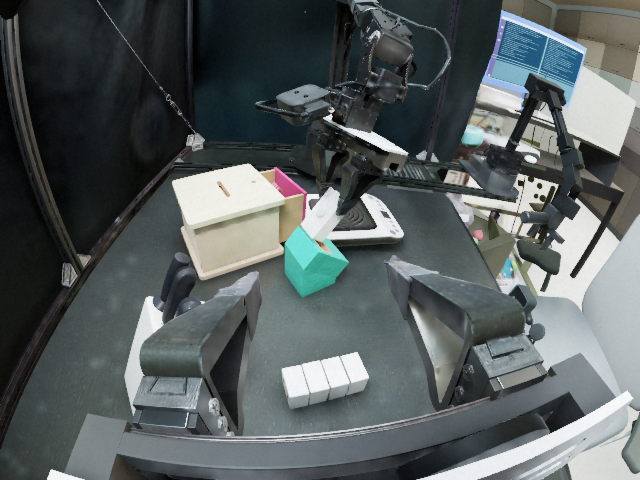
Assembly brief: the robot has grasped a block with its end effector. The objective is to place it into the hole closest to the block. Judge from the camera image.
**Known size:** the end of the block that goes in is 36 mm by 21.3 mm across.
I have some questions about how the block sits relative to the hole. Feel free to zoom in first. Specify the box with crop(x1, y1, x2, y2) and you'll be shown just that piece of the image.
crop(260, 180, 360, 280)
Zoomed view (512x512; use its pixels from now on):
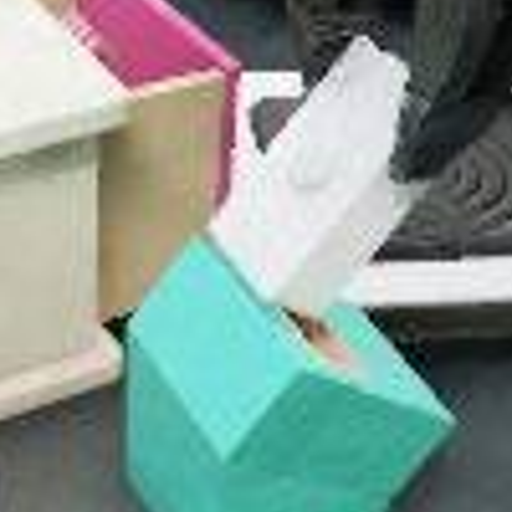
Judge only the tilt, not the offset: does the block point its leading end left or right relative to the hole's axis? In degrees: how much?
0.7° left
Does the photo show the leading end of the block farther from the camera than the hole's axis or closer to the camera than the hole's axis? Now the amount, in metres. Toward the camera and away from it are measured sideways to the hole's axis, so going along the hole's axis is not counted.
Hard to tell from this view: somewhere between 0.0010 m closer and 0.0220 m farther. A closer look or another angle would help.
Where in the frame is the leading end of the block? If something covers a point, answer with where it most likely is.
(259, 275)
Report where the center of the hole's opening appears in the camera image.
(310, 325)
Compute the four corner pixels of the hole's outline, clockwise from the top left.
(253, 275), (301, 295), (368, 375), (320, 358)
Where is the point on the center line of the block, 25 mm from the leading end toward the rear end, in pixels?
(314, 207)
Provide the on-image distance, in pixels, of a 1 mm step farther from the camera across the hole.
0.9
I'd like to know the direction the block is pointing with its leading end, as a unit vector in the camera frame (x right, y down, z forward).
[-0.62, 0.75, 0.25]
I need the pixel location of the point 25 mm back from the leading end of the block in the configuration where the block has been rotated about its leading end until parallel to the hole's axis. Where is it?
(314, 206)
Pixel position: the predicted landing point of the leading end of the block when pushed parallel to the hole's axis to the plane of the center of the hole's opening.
(256, 279)
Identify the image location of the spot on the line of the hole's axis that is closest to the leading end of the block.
(313, 321)
